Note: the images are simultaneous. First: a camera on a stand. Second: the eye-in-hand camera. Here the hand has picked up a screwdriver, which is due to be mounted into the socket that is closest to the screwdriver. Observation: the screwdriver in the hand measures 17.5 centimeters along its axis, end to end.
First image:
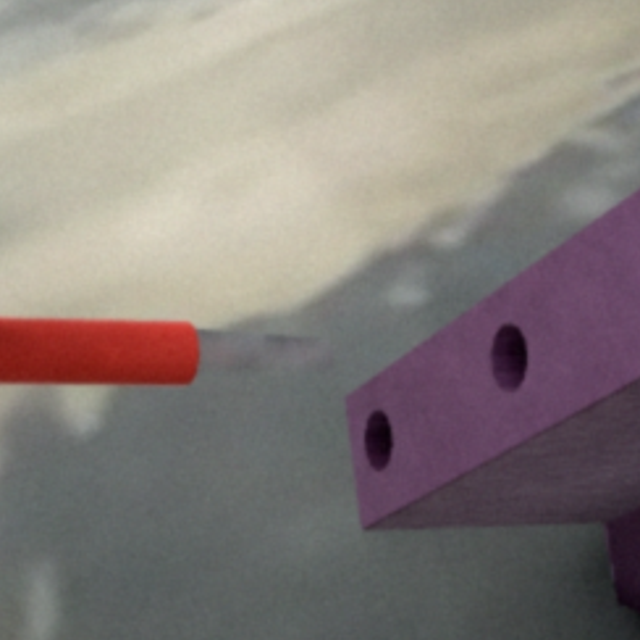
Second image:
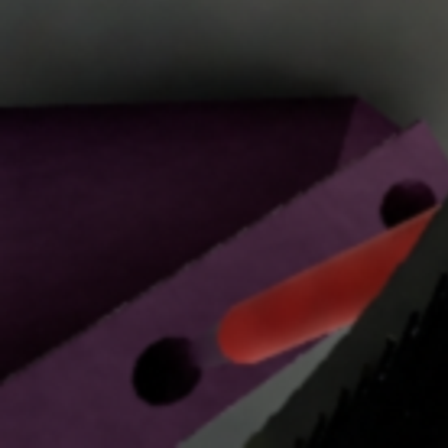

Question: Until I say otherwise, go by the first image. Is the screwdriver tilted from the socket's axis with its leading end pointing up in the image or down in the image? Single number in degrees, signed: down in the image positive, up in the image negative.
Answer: 0

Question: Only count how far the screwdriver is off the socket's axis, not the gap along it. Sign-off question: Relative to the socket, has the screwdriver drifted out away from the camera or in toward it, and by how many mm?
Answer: In toward the camera, 1.7 mm

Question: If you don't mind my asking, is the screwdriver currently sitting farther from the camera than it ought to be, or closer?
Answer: closer

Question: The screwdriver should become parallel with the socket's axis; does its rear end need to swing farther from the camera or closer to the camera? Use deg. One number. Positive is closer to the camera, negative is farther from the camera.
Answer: 1
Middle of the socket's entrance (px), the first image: x=508, y=357
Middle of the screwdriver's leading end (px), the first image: x=327, y=355
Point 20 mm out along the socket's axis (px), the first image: x=333, y=355
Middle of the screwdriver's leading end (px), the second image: x=205, y=350
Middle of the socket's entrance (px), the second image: x=168, y=370
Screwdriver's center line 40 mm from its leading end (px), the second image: x=348, y=287
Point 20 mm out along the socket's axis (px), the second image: x=219, y=347
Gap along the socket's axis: 21.5 mm
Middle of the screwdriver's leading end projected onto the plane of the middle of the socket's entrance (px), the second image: x=151, y=375
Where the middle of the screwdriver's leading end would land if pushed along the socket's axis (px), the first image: x=517, y=358

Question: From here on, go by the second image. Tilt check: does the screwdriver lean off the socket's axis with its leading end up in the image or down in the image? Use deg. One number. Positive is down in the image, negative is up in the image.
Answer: 0

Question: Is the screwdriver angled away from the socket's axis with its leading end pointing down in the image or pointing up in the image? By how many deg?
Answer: 0°
